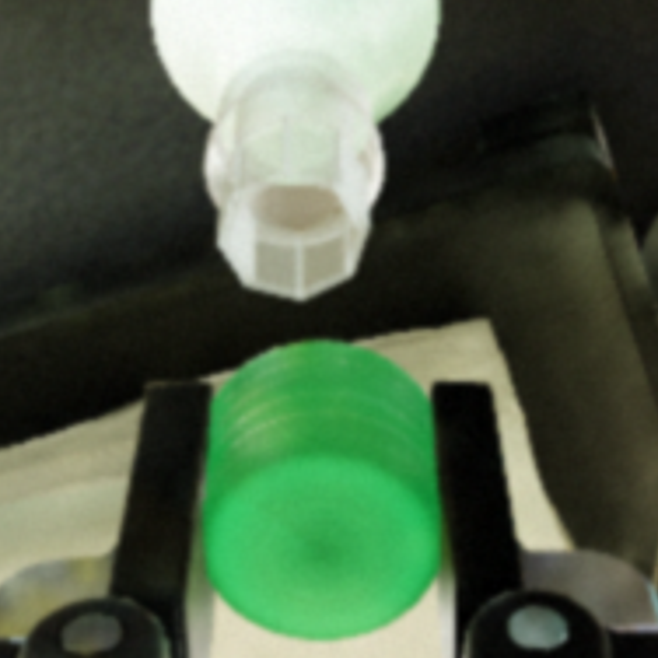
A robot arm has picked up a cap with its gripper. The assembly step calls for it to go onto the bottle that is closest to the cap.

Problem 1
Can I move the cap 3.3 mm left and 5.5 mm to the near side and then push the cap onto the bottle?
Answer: No. That move goes the wrong way. Shift the cap 3.3 mm left and 5.5 mm to the far side. Then slide it straight on.
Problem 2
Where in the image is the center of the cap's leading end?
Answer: [321, 429]
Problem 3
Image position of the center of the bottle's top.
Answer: [293, 235]
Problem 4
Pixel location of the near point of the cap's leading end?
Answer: [321, 332]
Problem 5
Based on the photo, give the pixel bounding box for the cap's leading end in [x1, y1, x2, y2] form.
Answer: [206, 332, 436, 523]
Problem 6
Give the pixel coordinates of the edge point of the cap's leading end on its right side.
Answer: [437, 430]
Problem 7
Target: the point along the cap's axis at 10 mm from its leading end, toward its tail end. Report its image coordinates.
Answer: [321, 494]
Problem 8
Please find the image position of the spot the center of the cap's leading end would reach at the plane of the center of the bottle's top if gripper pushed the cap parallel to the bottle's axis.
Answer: [318, 199]
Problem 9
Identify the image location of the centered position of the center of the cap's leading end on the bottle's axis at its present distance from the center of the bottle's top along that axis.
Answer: [291, 471]
